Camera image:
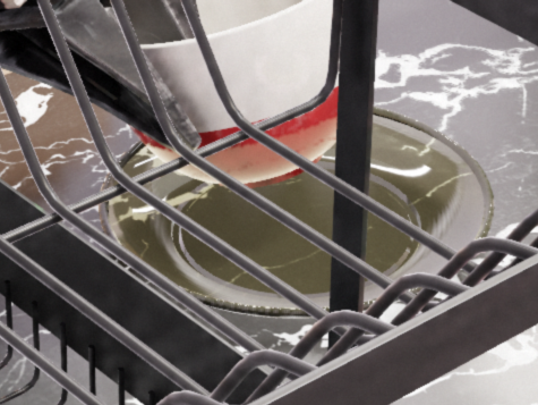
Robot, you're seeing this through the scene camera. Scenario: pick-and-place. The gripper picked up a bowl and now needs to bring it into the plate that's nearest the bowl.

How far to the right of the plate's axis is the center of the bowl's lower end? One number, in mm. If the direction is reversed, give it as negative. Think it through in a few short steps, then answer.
Bottom at (269, 163), plate at (296, 196)
Gap along the axis ≈ 15.6 mm
Pushed straight in, it lands at (269, 196)
Its miss has a component of 26.5 px to the left
Scale that way ≈ 2.53 px/mm
Offset = 26.5 / 2.53 = 10.5 mm
Answer: -10.5
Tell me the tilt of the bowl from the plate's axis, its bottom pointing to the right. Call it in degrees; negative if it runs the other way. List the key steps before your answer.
Bottom at (269, 163)
50 mm back along its center line: (235, 46)
If it were straight, that would be at (268, 51)
The difference has a component of 33.1 px to the left
At about 2.62 px/mm, that's 33.1 / 2.62 = 12.6 mm
Its top leans asin(12.6 / 50) = 15° that way, so its bottom points to the right
Answer: +15
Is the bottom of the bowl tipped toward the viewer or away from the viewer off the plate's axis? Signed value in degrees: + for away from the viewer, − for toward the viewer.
-10
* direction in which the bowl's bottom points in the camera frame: [0.26, 0.89, 0.38]
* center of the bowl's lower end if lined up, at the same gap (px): (296, 162)
